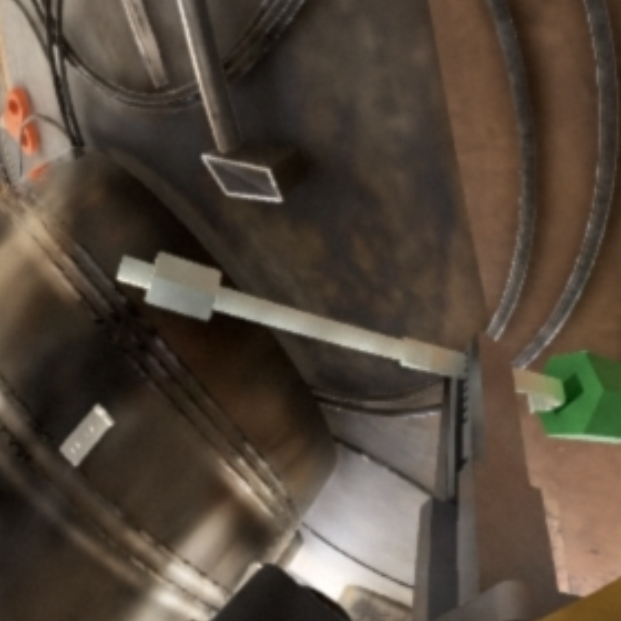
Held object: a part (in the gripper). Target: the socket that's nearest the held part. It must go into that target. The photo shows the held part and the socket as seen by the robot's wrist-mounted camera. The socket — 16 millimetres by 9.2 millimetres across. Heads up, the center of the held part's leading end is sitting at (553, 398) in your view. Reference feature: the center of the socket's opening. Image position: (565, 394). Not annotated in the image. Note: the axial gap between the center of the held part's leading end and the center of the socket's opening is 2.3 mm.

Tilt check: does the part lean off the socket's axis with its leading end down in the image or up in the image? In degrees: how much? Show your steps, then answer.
Leading end at (553, 398)
50 mm back along its center line: (448, 374)
If it were straight, that would be at (447, 375)
The difference has a component of 1.8 px up in the image
At about 3.19 px/mm, that's 1.8 / 3.19 = 0.6 mm
Its back end leans asin(0.6 / 50) = 1° that way, so its leading end points down in the image
Final answer: Down, 1°
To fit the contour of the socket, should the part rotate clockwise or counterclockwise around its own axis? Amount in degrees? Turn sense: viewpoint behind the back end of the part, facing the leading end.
Counterclockwise, 12°
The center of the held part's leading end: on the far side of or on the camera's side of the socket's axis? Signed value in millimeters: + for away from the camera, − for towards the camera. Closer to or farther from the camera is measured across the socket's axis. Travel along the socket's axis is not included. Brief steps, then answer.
Leading end at (553, 398), socket at (565, 394)
Gap along the axis ≈ 2.3 mm
Pushed straight in, it lands at (557, 398)
Its miss has a component of 6.5 px away from the camera
Scale that way ≈ 1.96 px/mm
Offset = 6.5 / 1.96 = 3.3 mm
Final answer: +3.3
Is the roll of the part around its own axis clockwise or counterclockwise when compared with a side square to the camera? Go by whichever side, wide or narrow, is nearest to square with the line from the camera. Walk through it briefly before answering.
Across its leading end, its midline runs from (551, 388) to (556, 408)
Square to the camera, that would run from (556, 387) to (551, 408)
So it's rolled about 31° counterclockwise
Final answer: Counterclockwise
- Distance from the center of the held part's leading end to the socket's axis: 4.1 mm
